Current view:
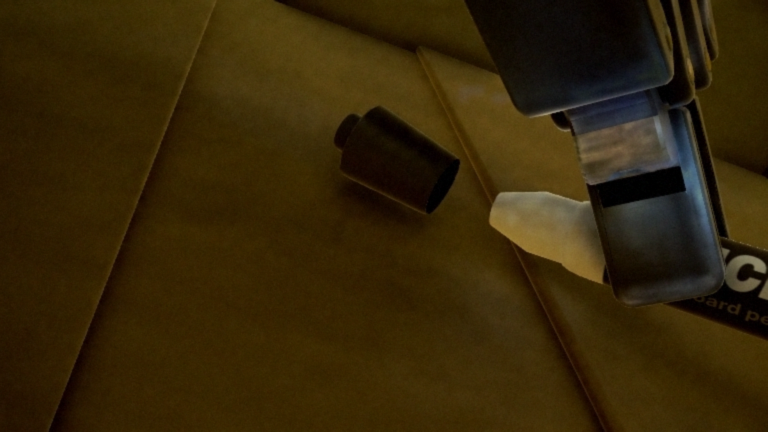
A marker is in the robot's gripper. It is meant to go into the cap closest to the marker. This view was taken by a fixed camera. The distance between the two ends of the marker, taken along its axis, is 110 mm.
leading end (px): (496, 208)

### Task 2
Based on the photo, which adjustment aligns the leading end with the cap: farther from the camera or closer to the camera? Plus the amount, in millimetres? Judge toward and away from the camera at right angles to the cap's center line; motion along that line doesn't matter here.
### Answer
closer, 5.6 mm

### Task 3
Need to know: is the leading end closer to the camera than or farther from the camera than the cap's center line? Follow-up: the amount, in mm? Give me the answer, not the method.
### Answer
farther, 5.6 mm
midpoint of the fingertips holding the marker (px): (676, 278)
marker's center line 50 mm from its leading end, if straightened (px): (694, 323)

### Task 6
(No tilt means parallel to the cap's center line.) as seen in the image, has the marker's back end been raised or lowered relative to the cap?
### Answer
it's been raised.

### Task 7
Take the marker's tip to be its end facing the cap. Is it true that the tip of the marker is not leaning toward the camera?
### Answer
Yes
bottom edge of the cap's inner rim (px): (425, 213)
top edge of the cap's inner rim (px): (457, 158)
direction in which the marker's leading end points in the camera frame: [-0.87, -0.30, 0.40]

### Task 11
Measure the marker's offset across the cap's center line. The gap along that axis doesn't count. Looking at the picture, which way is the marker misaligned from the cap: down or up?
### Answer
Up

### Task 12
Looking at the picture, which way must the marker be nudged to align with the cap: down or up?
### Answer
Down
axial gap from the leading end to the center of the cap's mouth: 12.7 mm
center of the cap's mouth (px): (441, 186)
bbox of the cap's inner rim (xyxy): [424, 158, 458, 213]
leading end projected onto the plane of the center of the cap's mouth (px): (450, 182)
